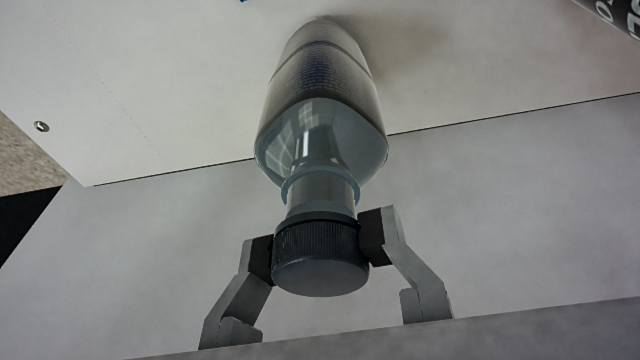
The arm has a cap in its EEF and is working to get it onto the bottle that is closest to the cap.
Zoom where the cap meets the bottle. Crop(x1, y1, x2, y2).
crop(230, 140, 380, 290)
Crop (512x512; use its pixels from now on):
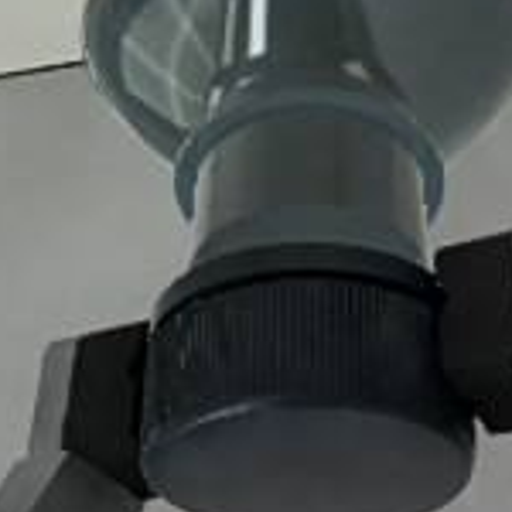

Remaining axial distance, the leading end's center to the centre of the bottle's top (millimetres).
11.0 mm

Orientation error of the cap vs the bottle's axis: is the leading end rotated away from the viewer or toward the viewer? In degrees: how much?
Toward, 4°

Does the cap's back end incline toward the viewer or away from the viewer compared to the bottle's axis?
Away

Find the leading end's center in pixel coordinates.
(308, 331)

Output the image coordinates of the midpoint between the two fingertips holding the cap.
(309, 296)

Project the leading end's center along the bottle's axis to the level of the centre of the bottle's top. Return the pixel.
(309, 260)

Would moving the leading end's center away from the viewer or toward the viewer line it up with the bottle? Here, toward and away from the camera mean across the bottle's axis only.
Away

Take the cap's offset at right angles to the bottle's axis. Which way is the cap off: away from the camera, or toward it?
toward

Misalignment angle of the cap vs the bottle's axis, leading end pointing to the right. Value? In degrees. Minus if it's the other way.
0
